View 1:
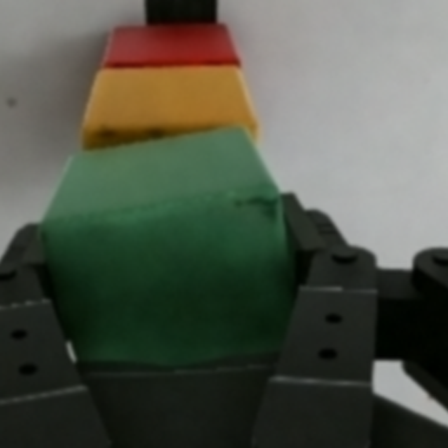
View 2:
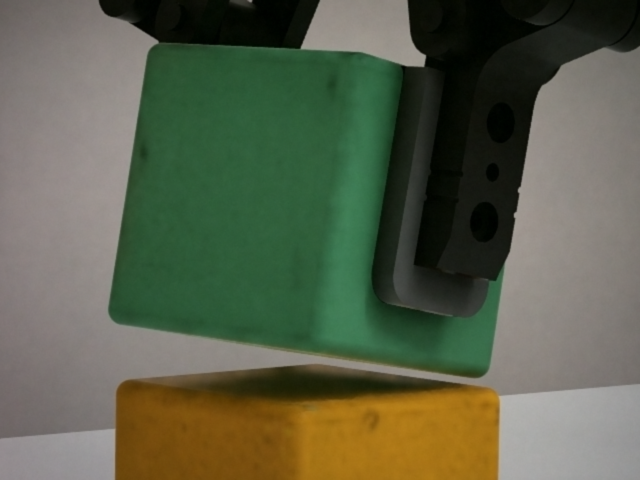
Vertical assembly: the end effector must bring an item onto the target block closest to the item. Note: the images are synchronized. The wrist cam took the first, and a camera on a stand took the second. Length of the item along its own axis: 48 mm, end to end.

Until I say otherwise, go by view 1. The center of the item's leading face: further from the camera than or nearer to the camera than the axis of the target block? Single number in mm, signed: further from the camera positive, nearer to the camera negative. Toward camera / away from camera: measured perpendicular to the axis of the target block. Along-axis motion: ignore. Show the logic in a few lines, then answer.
View 1: leading end at (172, 220), target block at (172, 203)
View 2: leading end at (298, 352), target block at (307, 383)
Let g be the gap along the axis, d the offset away from view 1's camera, and s the offset to the right in view 1
s ≈ -0.1 mm
In view 1 it looks 4.7 mm out along the axis: 0.53 g + 0.85 d = 4.7
In view 2 it looks 5.2 mm out along the axis: 0.99 g - 0.08 d - 0.09 s = 5.2
Solving: g = 5.4 mm, d = 2.2 mm
Final answer: 2.2

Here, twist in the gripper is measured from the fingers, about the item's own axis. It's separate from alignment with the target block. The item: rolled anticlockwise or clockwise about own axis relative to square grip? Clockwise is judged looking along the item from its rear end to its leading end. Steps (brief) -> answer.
Across its leading end, its midline runs from (88, 233) to (258, 205)
Square in the fingers, that would run from (86, 224) to (259, 215)
So it's rolled about 7° anticlockwise
Final answer: anticlockwise

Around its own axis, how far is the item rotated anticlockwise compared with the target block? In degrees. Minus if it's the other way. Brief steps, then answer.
Across its leading end, its midline runs from (88, 233) to (258, 205)
Matched to the target block, that would run from (86, 222) to (259, 216)
So it's rolled about 8° anticlockwise
Final answer: 8

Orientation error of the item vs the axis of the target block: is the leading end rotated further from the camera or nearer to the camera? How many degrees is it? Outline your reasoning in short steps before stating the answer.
If it were straight, the item would be seen about 34° from end-on
It's seen about 24° from end-on
Its rear end leans 34 - 24 = 10° nearer to the camera, so its leading end points further from the camera
Final answer: further, 10°
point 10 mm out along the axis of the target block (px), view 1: (173, 223)
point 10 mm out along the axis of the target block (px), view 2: (308, 323)
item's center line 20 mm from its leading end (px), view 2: (315, 234)
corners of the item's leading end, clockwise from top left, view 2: (101, 322), (317, 353), (492, 381), (281, 350)
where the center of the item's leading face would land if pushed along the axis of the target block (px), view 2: (297, 383)
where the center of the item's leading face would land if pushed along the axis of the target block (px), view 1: (172, 210)

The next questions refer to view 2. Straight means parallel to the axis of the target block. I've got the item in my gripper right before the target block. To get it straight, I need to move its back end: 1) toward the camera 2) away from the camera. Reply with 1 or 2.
1
